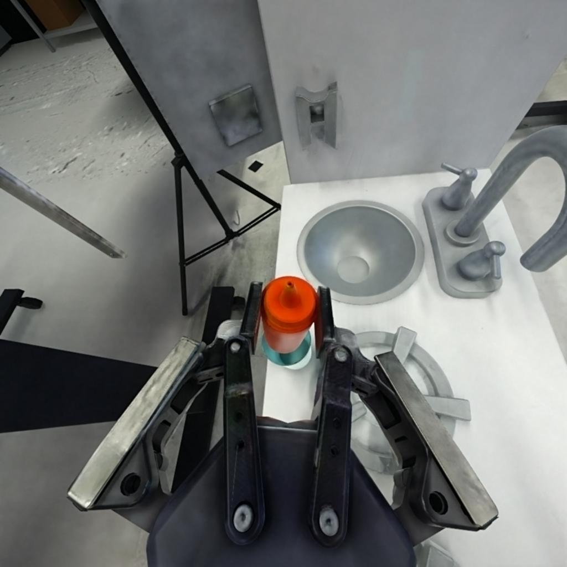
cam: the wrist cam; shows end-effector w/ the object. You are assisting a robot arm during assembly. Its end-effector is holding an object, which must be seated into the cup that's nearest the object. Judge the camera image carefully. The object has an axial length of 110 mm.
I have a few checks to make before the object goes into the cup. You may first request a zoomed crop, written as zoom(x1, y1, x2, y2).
zoom(210, 280, 360, 430)
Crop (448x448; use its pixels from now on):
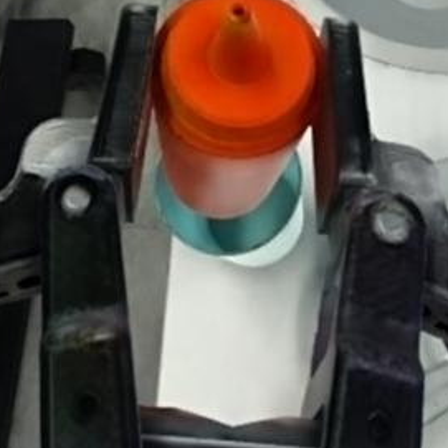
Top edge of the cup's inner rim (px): (226,107)
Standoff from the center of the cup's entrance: 12 mm
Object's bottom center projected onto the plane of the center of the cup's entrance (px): (227,169)
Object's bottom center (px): (221,160)
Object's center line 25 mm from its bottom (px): (224,140)
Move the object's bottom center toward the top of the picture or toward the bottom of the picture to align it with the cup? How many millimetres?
2 mm down
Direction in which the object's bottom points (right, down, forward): [-0.04, 0.40, 0.92]
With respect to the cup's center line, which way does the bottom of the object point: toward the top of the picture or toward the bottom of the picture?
Up
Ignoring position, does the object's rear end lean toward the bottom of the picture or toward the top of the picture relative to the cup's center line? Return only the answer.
Down
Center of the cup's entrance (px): (226,177)
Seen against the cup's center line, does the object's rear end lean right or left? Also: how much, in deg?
12° right
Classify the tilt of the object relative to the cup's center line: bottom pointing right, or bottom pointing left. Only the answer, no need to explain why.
Left
